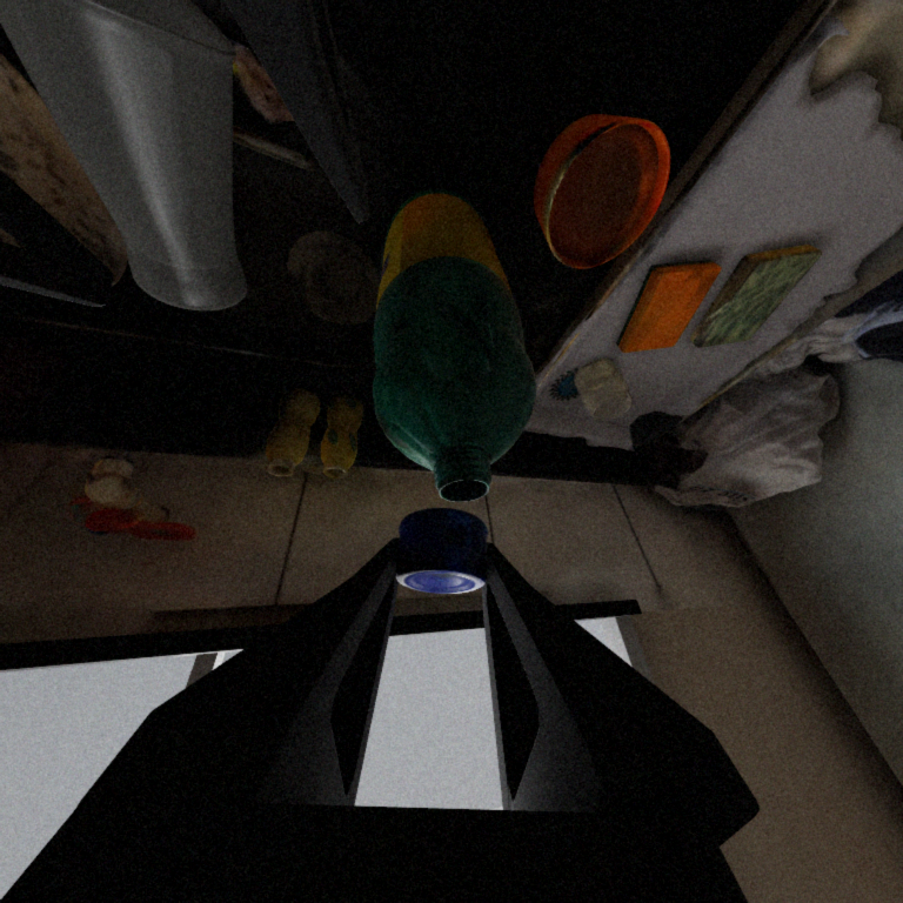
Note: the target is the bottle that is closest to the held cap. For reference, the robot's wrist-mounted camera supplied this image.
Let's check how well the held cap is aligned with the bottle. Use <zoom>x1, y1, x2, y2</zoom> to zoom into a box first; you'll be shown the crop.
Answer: <zoom>340, 380, 580, 620</zoom>
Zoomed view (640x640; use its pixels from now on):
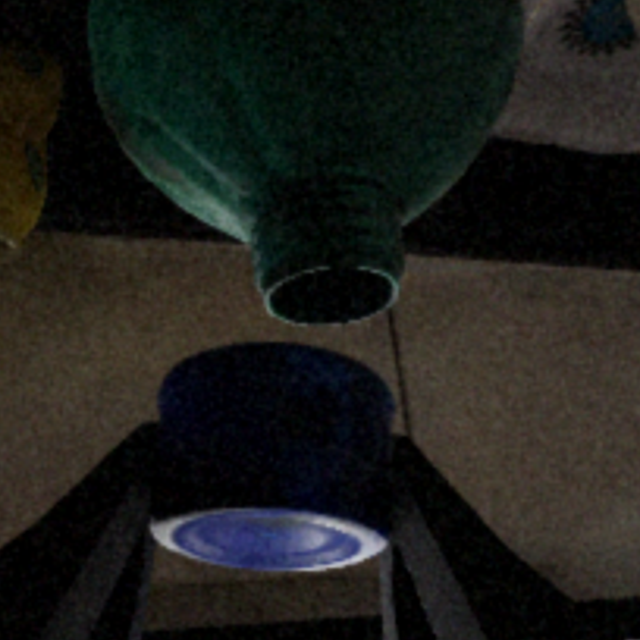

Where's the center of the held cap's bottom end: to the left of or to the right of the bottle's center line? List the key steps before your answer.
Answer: Leading end at (277, 396), bottle at (332, 297)
Gap along the axis ≈ 27.2 mm
Pushed straight on, it lands at (267, 238)
Its miss has a component of 58.7 px to the left
Scale that way ≈ 5.48 px/mm
Offset = 58.7 / 5.48 = 10.7 mm
=> left

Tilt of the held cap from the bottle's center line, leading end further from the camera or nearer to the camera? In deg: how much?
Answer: 6° further

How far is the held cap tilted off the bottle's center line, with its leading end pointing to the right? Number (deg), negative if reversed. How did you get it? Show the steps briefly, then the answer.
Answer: Leading end at (277, 396)
20 mm back along its center line: (269, 540)
If it were straight, that would be at (285, 543)
The difference has a component of 15.4 px to the left
At about 7.55 px/mm, that's 15.4 / 7.55 = 2.0 mm
Its back end leans asin(2.0 / 20) = 6° that way, so its leading end points to the right
=> 6

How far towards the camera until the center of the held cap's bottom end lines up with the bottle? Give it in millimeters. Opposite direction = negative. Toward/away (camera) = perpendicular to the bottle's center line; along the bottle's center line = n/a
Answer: -24.8

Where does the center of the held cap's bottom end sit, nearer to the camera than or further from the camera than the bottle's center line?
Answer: nearer

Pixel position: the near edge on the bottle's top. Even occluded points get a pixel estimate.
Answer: (331, 264)

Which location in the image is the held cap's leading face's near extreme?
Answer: (268, 340)

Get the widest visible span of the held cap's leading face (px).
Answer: 236

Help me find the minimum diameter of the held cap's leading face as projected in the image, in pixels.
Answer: 100

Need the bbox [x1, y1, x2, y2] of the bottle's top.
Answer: [263, 264, 401, 326]

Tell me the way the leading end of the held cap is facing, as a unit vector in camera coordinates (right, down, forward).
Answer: [0.03, -0.77, 0.64]
